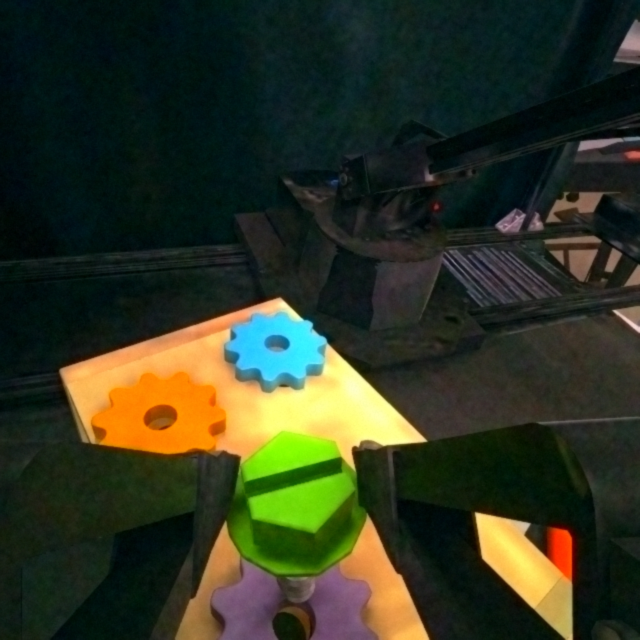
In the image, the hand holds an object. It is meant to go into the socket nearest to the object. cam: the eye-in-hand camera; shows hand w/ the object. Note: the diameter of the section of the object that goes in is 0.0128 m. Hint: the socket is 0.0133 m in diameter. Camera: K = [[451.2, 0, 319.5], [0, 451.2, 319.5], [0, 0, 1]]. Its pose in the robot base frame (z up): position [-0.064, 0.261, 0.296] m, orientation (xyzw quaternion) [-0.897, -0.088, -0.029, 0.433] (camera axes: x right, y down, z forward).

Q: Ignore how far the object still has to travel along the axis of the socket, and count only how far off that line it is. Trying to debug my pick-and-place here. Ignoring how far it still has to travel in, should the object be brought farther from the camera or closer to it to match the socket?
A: Closer
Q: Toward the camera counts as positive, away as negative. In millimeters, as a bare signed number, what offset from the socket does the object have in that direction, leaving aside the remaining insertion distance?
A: -8.2
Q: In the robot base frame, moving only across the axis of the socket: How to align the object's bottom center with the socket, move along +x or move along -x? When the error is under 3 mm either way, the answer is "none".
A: none
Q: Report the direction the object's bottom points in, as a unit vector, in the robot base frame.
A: [0.09, 0.01, -1.00]
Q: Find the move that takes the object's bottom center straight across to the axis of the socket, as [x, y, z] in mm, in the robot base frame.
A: [0.9, -8.3, 0.0]
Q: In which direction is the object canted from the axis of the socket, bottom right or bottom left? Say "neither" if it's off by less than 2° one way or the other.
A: right
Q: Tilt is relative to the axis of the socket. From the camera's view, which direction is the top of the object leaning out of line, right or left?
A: Left
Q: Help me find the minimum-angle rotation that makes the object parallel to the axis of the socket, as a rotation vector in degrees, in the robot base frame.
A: [0, 5, 0]
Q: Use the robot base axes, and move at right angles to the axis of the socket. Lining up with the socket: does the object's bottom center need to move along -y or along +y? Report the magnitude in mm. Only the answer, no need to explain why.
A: -y, 8.3 mm
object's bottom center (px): (297,583)
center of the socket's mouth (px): (294,620)
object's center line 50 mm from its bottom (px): (299,499)
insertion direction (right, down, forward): [-0.13, 0.77, 0.62]
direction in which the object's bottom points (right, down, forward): [-0.04, 0.78, 0.63]
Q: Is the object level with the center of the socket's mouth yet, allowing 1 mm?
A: no
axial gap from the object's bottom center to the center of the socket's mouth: 5.7 mm
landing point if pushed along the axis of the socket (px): (295,591)
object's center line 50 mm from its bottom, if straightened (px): (317,500)
